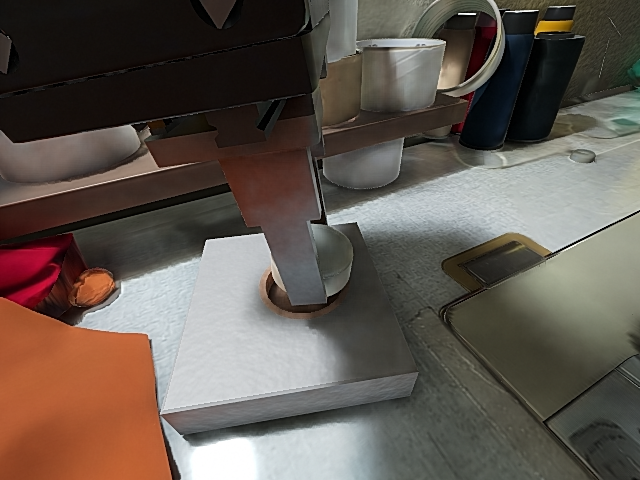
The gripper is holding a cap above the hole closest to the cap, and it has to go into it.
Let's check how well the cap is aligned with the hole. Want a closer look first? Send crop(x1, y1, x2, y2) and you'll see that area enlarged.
crop(240, 200, 410, 370)
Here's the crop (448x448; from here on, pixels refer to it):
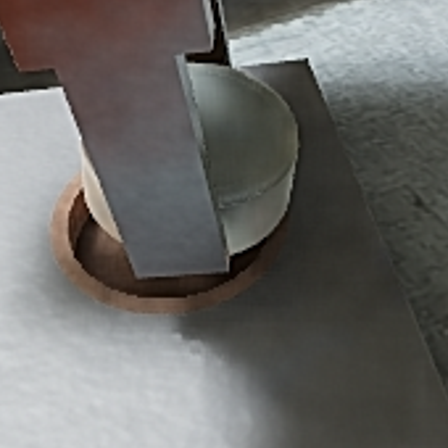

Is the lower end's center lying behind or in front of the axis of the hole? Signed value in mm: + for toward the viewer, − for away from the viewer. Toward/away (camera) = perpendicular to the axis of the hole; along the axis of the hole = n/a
0.6

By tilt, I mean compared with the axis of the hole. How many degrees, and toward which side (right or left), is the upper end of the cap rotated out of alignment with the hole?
6° to the right

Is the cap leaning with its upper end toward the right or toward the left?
Its upper end is leaning toward the right.
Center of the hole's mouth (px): [169, 214]
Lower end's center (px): [187, 183]
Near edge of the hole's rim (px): [176, 298]
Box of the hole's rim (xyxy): [67, 145, 271, 298]
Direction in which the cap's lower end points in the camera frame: [-0.06, 0.77, 0.63]
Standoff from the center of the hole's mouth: 9.2 mm
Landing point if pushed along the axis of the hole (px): [189, 214]
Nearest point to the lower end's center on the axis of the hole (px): [166, 183]
